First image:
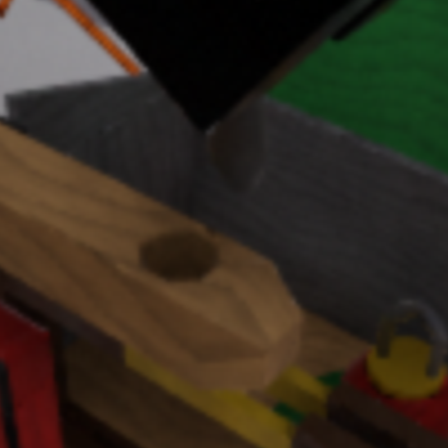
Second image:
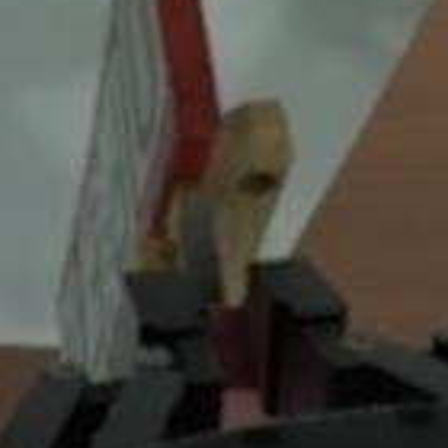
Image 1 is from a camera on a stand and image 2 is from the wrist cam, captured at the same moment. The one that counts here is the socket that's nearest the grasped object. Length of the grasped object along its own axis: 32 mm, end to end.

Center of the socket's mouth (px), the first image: (179, 254)
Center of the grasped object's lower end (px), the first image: (243, 189)
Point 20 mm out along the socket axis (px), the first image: (178, 37)
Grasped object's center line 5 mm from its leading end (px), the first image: (237, 139)
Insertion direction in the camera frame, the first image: [0.03, 0.67, 0.74]
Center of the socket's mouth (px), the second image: (256, 183)
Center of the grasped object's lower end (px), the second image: (191, 195)
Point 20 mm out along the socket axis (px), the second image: (276, 304)
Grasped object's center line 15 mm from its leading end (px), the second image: (205, 293)
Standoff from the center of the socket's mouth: 1.3 mm
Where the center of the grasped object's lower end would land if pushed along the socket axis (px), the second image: (190, 188)
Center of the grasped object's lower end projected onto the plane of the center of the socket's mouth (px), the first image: (243, 201)

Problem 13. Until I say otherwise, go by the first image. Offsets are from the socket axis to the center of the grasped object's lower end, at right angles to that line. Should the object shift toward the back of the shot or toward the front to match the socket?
Toward the front

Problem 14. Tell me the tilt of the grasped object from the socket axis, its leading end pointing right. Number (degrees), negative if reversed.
8

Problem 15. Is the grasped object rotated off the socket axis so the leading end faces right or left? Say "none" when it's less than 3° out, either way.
Right
